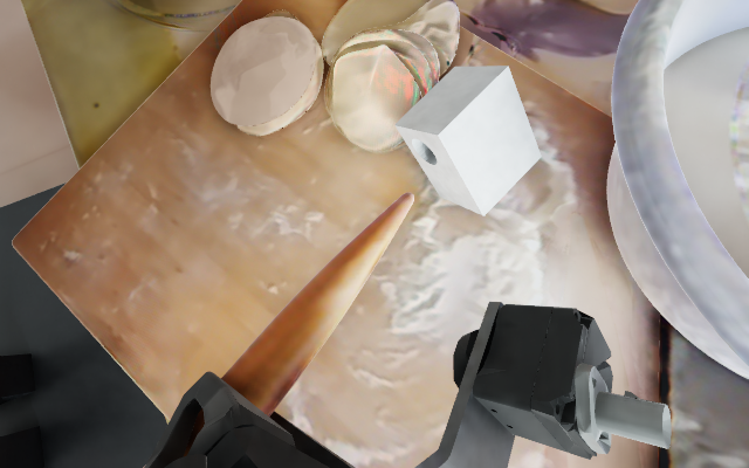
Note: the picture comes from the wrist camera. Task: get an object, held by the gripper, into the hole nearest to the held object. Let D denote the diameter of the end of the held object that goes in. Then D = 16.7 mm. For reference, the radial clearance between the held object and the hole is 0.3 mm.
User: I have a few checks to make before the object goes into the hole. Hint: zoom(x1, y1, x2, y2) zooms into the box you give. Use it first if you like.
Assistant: zoom(320, 120, 530, 330)
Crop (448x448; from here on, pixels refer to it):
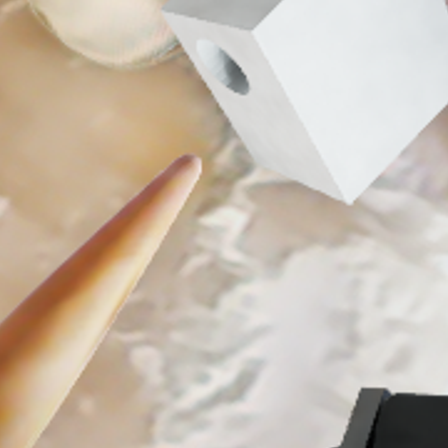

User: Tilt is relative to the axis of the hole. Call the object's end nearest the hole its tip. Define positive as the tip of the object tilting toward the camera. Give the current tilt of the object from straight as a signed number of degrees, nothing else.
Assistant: -10

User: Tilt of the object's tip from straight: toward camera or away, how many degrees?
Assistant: Away, 10°

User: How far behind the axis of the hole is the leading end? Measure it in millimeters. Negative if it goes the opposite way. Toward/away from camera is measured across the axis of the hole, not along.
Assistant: 2.6

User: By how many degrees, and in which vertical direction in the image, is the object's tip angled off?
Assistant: 5° up

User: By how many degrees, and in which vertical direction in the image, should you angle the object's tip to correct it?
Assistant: 5° down

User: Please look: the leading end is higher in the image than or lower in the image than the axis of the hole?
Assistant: lower

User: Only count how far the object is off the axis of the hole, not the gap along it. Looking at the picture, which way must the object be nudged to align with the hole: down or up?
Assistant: Up

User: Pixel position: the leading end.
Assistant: (195, 158)

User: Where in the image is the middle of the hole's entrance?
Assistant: (223, 67)

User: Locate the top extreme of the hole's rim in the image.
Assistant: (197, 41)

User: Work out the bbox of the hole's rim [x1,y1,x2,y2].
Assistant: [196, 39, 250, 94]

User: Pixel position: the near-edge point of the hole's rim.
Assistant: (231, 57)

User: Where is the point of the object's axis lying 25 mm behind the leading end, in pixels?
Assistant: (132, 235)

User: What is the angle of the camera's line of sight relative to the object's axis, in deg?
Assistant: 66

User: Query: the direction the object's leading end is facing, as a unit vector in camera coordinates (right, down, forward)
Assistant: [0.61, -0.74, 0.28]

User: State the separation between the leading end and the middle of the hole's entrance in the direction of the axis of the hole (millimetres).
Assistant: 19.6

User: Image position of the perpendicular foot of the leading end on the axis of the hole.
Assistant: (166, 124)

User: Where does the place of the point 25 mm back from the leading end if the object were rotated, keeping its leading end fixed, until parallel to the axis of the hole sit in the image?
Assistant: (122, 231)

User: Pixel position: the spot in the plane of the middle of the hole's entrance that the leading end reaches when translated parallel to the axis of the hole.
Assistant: (251, 102)

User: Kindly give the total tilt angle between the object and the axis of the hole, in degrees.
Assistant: 11
